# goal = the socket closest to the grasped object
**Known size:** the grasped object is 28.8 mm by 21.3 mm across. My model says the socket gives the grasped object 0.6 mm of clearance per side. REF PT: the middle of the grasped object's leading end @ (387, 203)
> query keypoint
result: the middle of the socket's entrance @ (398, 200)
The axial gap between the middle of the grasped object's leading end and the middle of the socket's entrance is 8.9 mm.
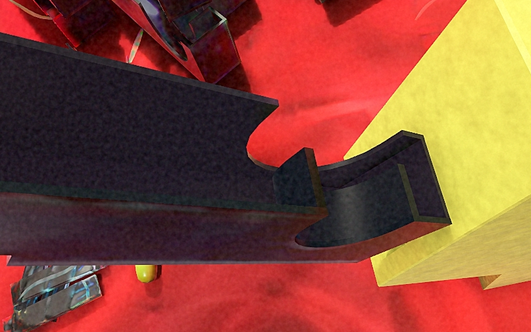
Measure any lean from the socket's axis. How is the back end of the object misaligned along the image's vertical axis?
Tilted up
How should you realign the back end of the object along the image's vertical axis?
Tilt it down
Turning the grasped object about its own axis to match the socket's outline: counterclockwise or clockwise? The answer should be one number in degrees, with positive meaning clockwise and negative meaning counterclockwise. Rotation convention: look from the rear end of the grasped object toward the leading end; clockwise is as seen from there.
-3.0
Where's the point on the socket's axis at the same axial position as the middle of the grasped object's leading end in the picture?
(368, 201)
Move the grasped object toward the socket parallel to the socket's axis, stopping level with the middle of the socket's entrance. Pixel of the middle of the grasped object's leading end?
(419, 201)
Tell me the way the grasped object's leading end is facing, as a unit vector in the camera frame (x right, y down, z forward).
[0.81, 0.07, 0.58]
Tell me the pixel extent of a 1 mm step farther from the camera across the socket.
2.2
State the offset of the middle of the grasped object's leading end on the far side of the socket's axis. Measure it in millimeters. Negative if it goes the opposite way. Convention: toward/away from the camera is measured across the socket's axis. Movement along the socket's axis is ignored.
-9
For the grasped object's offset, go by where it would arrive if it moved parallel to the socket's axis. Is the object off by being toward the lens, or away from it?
Toward the lens, 9 mm.
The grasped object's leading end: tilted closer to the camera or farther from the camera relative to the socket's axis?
farther
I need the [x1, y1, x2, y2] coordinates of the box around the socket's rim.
[362, 132, 445, 259]
